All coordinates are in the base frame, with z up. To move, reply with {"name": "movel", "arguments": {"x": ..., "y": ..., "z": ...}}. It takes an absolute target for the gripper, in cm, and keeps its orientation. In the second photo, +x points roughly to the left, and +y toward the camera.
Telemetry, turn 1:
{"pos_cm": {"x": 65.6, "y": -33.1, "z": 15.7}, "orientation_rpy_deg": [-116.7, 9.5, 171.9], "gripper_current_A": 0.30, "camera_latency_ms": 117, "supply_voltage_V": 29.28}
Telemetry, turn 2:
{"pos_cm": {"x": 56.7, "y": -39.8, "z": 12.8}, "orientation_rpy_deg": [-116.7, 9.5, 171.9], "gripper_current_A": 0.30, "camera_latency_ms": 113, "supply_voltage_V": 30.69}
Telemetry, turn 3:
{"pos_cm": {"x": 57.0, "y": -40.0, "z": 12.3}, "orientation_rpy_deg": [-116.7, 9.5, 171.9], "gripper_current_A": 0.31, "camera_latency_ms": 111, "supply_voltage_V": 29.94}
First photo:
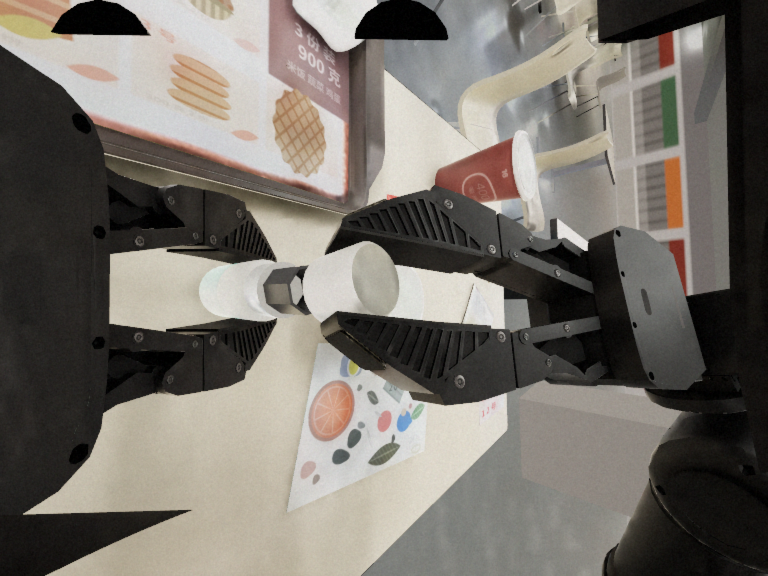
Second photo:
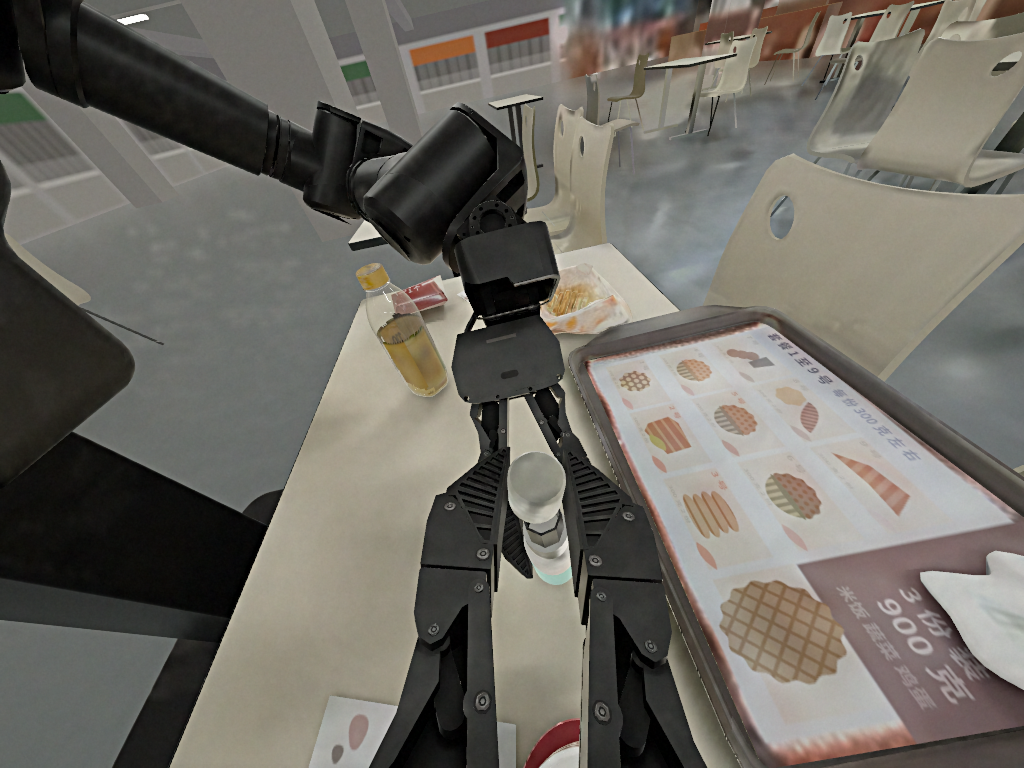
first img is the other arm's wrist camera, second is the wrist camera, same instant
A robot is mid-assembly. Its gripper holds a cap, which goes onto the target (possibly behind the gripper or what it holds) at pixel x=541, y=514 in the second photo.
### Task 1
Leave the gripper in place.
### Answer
{"name": "movel", "arguments": {"x": 57.0, "y": -40.0, "z": 12.3}}
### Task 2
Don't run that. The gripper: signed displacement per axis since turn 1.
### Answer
{"x": -8.6, "y": -6.9, "z": -3.4}
